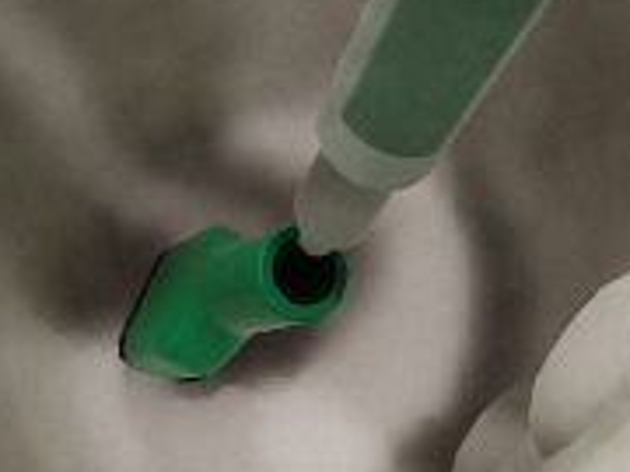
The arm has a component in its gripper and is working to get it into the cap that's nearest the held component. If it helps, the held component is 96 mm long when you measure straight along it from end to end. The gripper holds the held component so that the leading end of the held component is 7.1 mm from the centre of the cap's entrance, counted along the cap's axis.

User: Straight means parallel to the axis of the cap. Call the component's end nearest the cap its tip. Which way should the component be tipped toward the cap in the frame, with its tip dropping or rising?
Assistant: rising
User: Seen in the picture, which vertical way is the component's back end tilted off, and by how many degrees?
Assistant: Up, 18.7°
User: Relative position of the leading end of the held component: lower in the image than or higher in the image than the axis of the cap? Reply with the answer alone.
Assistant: Higher
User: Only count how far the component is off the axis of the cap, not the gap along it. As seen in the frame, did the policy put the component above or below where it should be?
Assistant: Above
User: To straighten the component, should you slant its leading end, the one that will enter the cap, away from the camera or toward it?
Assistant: toward
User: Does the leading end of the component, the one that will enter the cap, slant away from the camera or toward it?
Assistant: away
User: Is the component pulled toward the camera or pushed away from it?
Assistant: pulled
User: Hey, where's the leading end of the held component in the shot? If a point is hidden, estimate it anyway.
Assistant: (308, 254)
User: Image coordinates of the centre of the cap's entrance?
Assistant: (305, 270)
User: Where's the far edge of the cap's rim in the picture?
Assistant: (335, 260)
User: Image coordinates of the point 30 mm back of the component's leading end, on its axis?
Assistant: (414, 70)
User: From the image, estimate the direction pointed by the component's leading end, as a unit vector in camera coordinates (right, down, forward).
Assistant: [-0.26, 0.52, 0.82]
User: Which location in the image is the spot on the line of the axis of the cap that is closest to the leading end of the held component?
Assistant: (335, 260)
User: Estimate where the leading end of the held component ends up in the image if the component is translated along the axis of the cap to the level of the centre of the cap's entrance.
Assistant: (278, 264)
